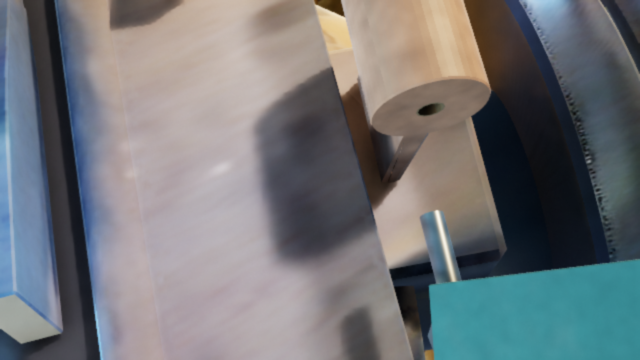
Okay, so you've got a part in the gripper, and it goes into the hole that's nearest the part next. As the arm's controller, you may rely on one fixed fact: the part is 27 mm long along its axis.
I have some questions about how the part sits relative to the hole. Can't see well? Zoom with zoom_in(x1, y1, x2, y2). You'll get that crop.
zoom_in(280, 20, 560, 300)
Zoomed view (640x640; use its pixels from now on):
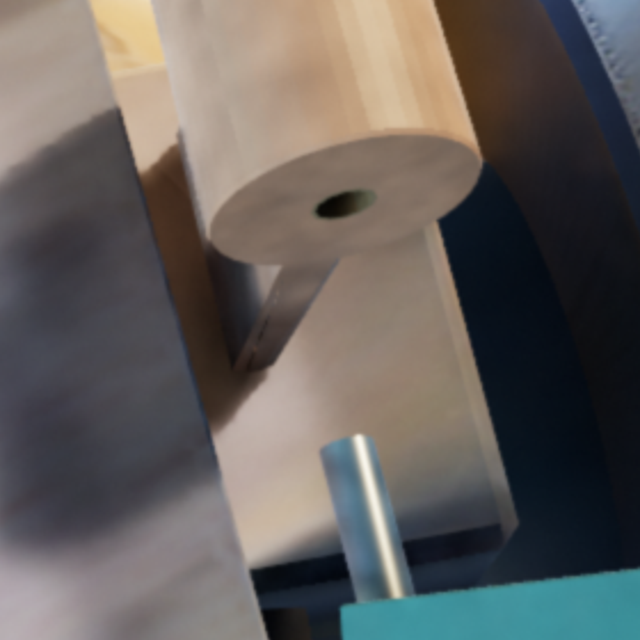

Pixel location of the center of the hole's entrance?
[344, 204]

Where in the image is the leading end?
[345, 445]

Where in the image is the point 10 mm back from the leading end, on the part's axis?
[369, 533]

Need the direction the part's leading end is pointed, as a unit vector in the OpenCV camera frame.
[-0.19, -0.92, 0.34]

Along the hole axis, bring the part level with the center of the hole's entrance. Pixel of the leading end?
[287, 219]

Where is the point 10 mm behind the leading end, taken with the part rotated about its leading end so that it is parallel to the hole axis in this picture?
[368, 533]

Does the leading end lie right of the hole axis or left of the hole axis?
left

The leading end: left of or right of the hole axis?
left

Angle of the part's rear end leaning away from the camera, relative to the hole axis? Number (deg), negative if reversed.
0

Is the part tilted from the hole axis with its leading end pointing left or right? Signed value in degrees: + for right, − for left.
0
